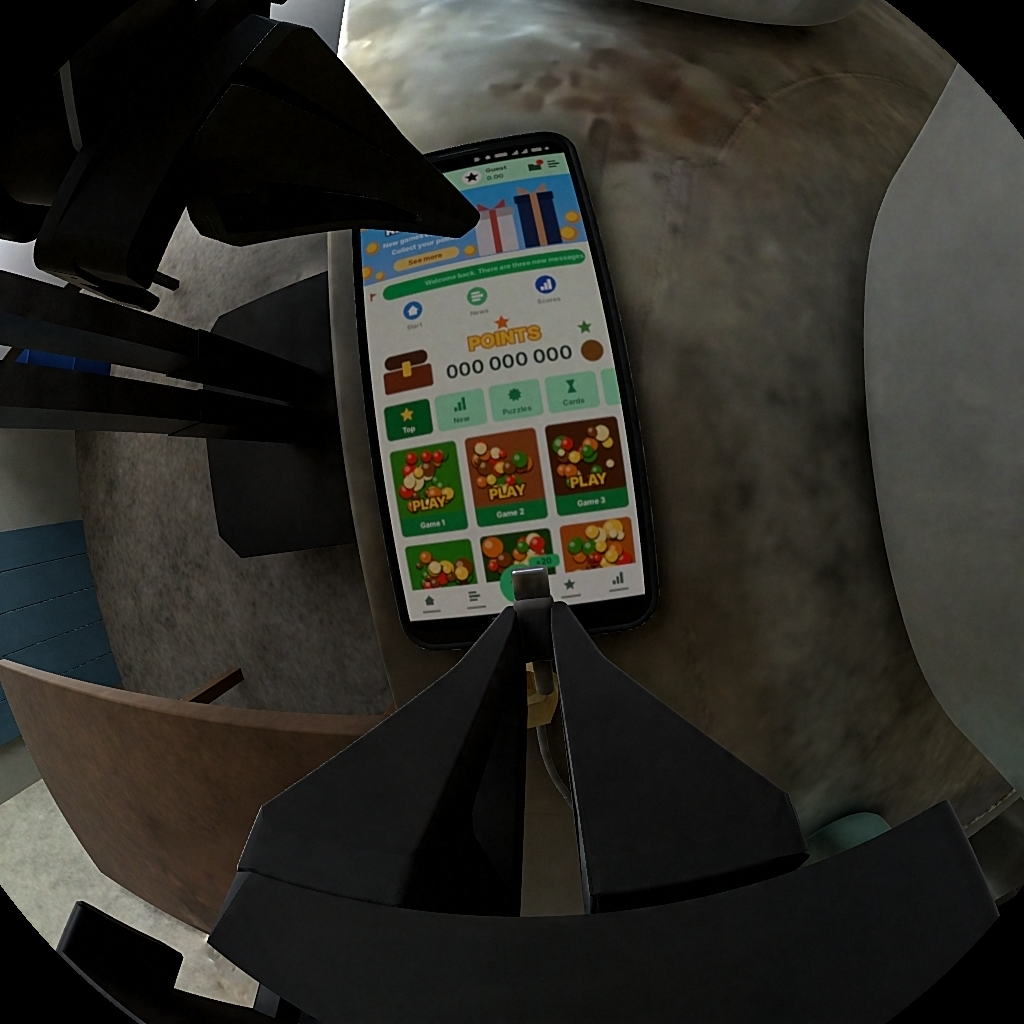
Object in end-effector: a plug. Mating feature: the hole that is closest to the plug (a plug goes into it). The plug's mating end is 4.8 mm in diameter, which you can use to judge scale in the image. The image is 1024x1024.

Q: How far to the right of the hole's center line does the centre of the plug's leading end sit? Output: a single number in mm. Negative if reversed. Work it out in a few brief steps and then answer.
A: Leading end at (545, 688), hole at (525, 683)
Gap along the axis ≈ 2.2 mm
Pushed straight in, it lands at (546, 693)
Its miss has a component of 18.0 px to the right
Scale that way ≈ 3.74 px/mm
Offset = 18.0 / 3.74 = 4.8 mm
So: 4.8
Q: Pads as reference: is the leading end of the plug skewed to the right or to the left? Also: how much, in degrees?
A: 0°
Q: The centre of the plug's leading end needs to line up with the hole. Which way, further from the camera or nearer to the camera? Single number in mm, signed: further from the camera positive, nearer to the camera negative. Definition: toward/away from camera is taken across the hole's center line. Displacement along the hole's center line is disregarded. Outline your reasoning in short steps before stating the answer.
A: Leading end at (545, 688), hole at (525, 683)
Gap along the axis ≈ 2.2 mm
Pushed straight in, it lands at (546, 693)
Its miss has a component of 14.6 px nearer to the camera
Scale that way ≈ 3.12 px/mm
Offset = 14.6 / 3.12 = 4.7 mm
So: 4.7
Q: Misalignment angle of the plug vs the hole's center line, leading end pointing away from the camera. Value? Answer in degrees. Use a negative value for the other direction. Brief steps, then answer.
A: Leading end at (545, 688)
30 mm back along its center line: (532, 594)
If it were straight, that would be at (527, 618)
The difference has a component of 24.6 px further from the camera
At about 3.44 px/mm, that's 24.6 / 3.44 = 7.2 mm
Its back end leans asin(7.2 / 30) = 14° that way, so its leading end points nearer to the camera
So: -14
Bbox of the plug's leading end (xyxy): [536, 682, 554, 695]
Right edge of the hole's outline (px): (540, 679)
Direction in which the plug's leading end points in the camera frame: [0.14, 0.92, 0.37]
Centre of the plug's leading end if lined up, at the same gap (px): (523, 679)
